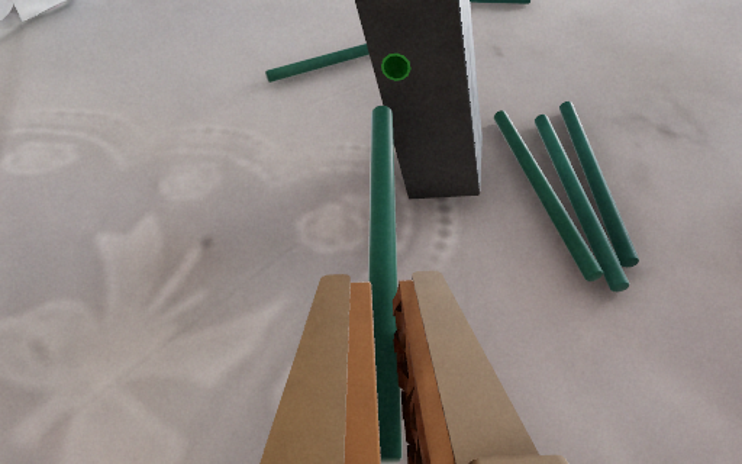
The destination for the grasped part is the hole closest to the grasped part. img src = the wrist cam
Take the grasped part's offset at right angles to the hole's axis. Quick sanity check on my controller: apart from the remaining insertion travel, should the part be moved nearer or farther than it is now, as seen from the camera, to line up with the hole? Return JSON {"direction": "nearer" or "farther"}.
{"direction": "nearer"}

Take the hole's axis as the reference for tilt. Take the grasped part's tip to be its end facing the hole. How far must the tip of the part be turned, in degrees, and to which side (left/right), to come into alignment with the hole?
10 degrees, right
